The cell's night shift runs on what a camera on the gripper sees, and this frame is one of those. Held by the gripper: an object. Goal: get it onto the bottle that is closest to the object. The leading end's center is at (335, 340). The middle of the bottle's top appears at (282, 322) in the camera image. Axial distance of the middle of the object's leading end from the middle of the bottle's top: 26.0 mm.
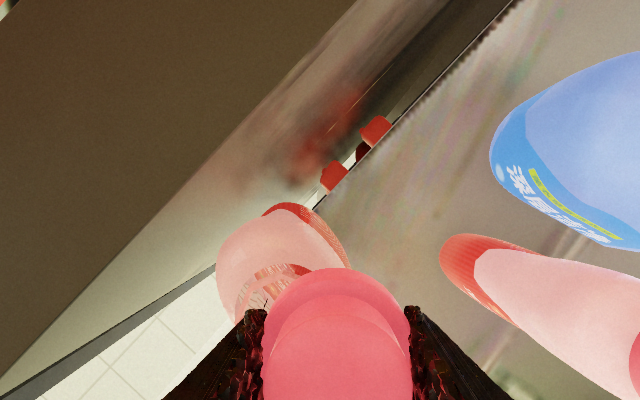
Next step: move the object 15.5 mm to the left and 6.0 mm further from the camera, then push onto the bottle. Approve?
Yes. It's already straight, so go ahead.
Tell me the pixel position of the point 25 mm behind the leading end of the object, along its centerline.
(337, 386)
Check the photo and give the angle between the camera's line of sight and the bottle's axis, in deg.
19°
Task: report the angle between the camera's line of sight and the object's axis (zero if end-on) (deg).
19°
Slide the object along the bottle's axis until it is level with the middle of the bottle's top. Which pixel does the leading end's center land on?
(333, 309)
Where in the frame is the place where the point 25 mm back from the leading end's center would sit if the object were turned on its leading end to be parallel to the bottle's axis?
(339, 388)
